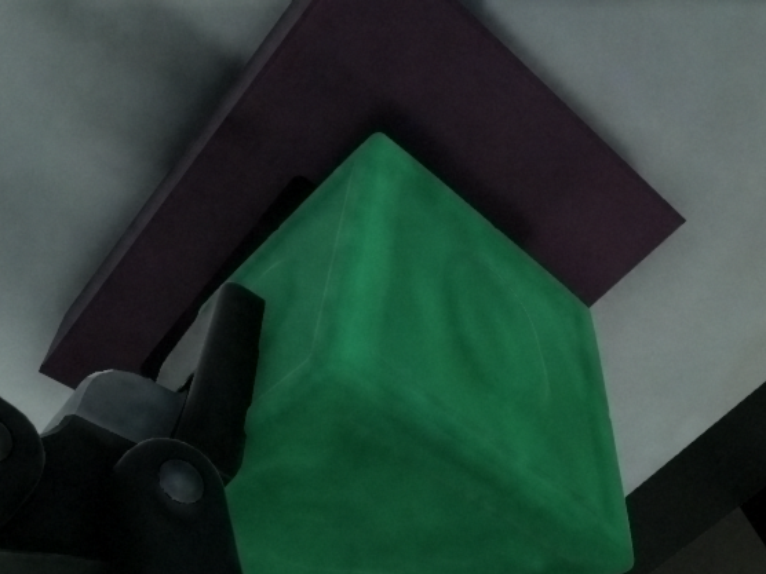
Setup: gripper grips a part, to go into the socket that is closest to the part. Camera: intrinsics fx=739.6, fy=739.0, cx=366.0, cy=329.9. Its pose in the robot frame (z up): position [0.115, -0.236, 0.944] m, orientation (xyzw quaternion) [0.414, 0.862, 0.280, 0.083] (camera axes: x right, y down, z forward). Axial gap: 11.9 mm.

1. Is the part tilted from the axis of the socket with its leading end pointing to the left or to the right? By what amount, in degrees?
12° right
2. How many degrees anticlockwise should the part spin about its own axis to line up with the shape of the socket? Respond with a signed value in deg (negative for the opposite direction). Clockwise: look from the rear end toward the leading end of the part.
1
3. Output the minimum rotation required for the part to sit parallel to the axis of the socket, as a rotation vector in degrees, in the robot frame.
[-2, -14, 0]
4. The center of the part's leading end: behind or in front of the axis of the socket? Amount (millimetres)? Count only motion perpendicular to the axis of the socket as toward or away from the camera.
15.9 mm in front
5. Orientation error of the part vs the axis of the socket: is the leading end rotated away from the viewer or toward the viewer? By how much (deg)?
8° toward
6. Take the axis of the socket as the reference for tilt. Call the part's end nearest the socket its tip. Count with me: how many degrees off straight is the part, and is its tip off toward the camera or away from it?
8 degrees, toward the camera.
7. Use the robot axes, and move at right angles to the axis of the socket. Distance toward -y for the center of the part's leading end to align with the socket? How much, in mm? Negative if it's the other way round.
-1.2
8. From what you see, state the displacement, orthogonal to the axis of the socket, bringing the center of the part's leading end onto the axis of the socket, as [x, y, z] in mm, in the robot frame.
[21.6, 1.2, 0.0]
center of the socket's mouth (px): [322, 348]
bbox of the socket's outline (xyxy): [135, 170, 508, 481]
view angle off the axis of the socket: 35°
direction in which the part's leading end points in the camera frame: [0.10, -0.67, 0.73]
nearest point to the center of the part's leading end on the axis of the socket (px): [325, 381]
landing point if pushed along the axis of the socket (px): [383, 276]
